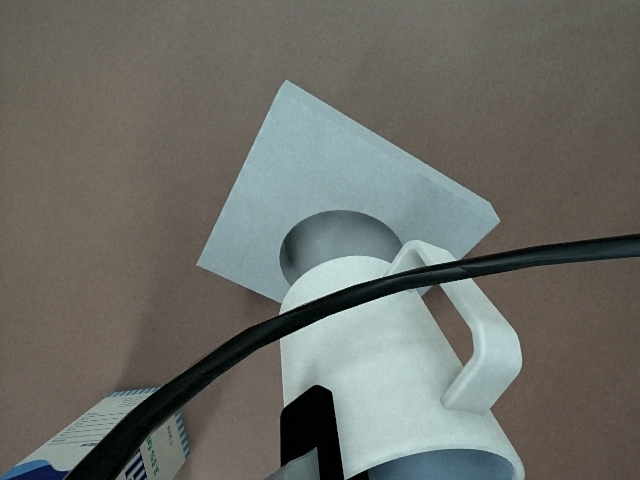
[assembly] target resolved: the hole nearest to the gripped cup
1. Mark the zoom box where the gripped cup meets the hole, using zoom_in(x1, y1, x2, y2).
zoom_in(130, 100, 510, 480)
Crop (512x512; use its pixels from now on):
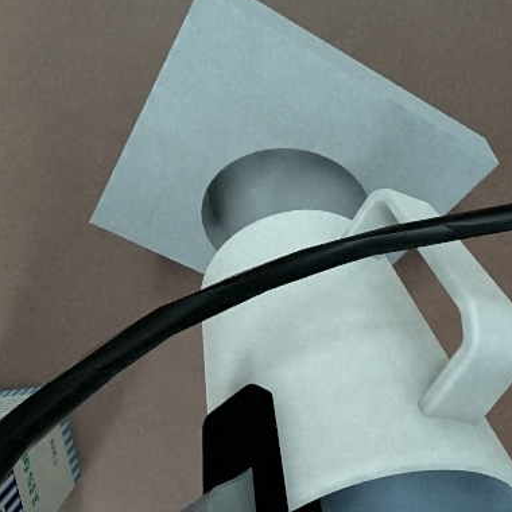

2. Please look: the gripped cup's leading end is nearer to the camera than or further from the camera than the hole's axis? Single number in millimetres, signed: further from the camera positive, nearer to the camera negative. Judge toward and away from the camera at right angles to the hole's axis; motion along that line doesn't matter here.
+7

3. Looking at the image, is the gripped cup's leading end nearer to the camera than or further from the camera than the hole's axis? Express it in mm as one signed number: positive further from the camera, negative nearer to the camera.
+7

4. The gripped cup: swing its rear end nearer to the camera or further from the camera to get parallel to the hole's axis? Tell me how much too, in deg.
4.4° further

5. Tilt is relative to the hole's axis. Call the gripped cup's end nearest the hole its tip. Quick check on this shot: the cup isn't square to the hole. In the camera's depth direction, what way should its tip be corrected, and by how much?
Toward the camera, 4.4°
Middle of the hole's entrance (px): [285, 221]
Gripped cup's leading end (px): [292, 283]
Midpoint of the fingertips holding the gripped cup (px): [252, 408]
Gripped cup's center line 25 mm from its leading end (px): [306, 327]
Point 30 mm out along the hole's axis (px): [282, 265]
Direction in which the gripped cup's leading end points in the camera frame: [-0.15, -0.51, 0.85]
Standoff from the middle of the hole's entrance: 33 mm
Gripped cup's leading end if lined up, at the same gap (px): [281, 270]
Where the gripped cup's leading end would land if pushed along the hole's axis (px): [294, 233]
